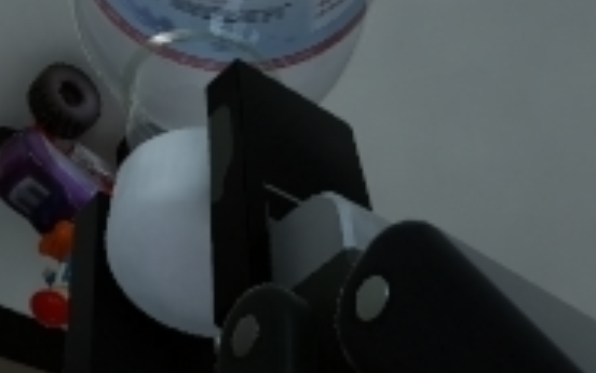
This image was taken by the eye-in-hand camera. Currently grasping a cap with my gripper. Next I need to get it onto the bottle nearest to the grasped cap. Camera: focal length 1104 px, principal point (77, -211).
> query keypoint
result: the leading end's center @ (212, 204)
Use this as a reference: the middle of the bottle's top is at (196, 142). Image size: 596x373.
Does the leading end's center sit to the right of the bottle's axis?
yes
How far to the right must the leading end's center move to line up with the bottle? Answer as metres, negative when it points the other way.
-0.003
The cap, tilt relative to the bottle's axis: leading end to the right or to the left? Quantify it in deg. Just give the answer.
right, 1°
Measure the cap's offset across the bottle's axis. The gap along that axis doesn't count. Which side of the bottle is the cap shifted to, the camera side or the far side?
The camera side, 3 mm.
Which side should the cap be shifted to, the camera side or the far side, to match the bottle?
The far side, 3 mm.
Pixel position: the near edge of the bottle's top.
(203, 85)
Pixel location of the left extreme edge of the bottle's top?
(125, 130)
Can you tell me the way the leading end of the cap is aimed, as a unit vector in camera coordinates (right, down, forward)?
[0.20, -0.39, 0.90]
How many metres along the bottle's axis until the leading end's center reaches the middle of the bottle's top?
0.015 m
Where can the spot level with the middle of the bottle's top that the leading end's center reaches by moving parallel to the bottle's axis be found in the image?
(219, 131)
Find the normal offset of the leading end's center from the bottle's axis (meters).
0.004 m
